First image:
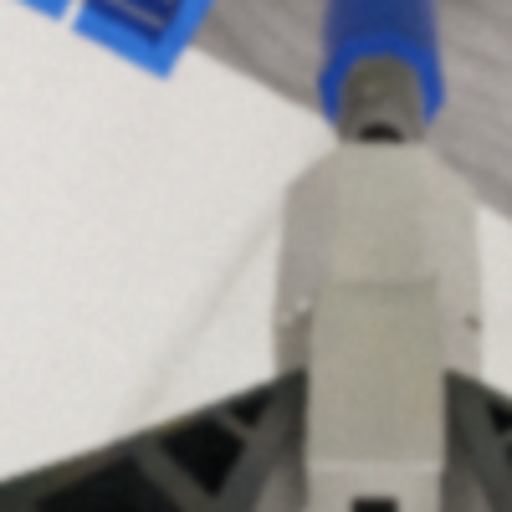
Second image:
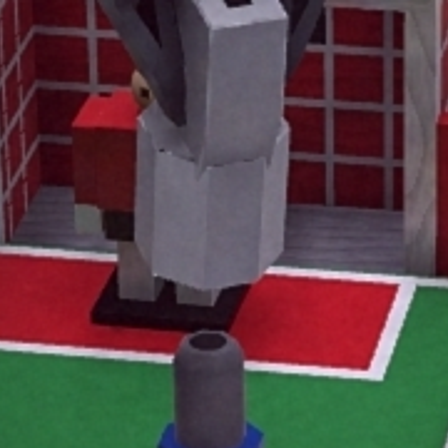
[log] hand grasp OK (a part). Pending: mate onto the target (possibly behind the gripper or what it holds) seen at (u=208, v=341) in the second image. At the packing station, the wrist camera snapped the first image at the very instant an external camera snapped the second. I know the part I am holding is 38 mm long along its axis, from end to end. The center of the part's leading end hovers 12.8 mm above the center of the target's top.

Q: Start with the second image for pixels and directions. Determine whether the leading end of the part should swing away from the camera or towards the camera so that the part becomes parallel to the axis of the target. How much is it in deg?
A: towards, 10°
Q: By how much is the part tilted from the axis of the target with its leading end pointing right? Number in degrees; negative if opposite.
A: -3
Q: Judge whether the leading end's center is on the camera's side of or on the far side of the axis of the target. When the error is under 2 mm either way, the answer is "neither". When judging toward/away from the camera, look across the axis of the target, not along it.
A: neither
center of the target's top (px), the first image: (379, 146)
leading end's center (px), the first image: (380, 216)
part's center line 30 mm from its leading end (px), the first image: (375, 478)
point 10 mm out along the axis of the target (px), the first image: (379, 195)
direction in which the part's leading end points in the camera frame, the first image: [0.00, -0.59, 0.81]
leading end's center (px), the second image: (208, 247)
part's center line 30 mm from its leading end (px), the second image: (217, 33)
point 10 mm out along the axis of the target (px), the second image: (206, 266)
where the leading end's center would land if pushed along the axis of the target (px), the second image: (211, 344)
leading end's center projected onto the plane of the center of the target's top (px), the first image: (381, 153)
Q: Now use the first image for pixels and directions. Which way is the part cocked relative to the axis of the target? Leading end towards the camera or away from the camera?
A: towards
